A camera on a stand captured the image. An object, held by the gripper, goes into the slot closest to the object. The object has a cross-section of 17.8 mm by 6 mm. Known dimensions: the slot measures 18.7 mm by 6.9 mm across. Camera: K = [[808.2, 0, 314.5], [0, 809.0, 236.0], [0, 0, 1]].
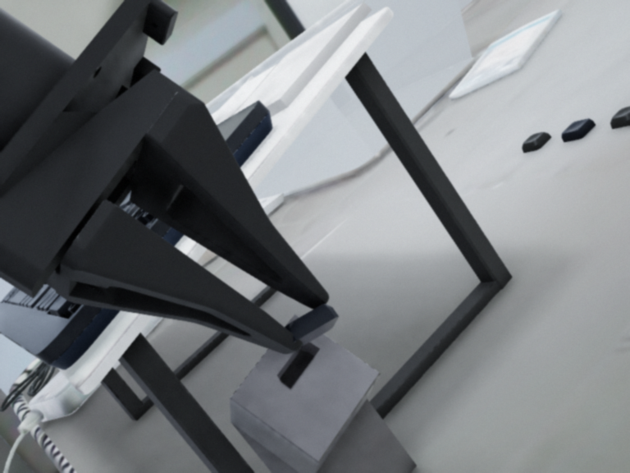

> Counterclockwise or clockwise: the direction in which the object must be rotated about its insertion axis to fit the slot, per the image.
counterclockwise
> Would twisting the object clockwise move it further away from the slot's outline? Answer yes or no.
Yes
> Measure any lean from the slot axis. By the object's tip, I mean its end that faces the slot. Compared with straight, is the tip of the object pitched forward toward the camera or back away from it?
The tip is pitched back away from the camera.
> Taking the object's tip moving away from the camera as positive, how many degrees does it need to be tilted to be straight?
-6°
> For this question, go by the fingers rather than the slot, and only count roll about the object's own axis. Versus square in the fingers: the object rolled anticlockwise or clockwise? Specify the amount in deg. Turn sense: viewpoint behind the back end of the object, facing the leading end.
Clockwise, 29°
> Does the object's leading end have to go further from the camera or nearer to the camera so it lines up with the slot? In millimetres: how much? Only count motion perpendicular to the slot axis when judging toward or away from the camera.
Nearer, 2 mm
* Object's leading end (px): (305, 334)
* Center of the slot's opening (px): (297, 363)
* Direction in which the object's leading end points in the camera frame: [-0.11, 0.34, 0.93]
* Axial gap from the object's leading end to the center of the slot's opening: 27 mm
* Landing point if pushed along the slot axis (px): (299, 358)
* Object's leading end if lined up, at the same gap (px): (303, 339)
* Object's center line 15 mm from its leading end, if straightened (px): (308, 318)
